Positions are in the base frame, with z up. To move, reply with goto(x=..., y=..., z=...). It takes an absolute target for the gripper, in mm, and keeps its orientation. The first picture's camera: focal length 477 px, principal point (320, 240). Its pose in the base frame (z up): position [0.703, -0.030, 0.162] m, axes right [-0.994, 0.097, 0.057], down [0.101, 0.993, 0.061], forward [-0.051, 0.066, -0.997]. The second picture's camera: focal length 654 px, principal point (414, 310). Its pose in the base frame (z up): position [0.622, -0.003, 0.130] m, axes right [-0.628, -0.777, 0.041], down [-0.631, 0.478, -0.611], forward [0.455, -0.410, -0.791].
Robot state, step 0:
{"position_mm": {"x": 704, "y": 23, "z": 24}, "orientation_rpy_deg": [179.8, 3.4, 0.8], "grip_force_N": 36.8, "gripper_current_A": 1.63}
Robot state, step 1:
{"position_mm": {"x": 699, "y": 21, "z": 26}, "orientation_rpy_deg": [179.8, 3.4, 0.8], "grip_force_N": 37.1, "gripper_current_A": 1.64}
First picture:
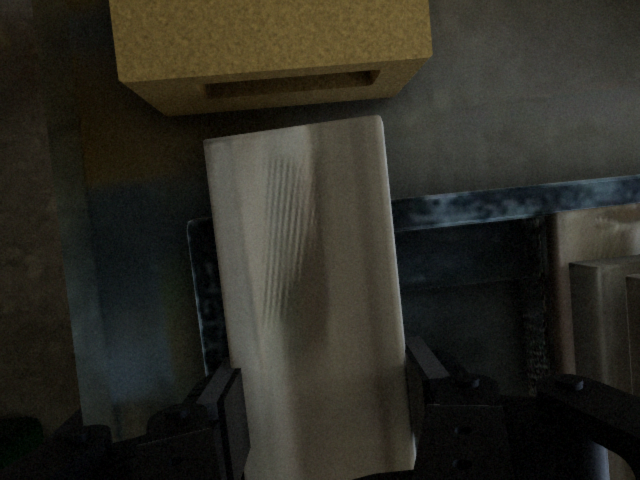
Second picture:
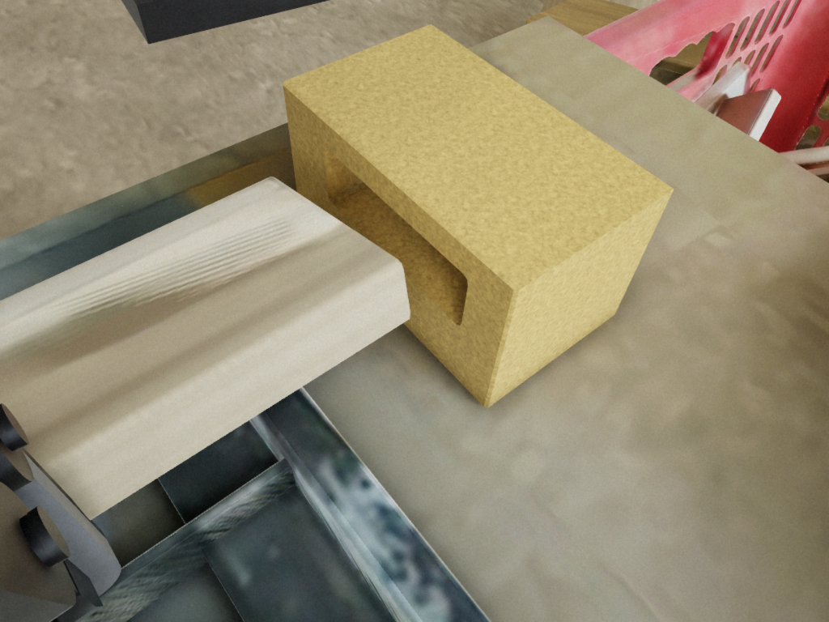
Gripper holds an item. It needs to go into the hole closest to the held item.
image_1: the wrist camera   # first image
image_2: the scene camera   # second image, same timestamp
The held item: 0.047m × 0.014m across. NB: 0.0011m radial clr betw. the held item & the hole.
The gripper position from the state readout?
{"x": 699, "y": 21, "z": 26}
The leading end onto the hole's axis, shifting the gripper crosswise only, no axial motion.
goto(x=699, y=21, z=20)
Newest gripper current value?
1.64 A
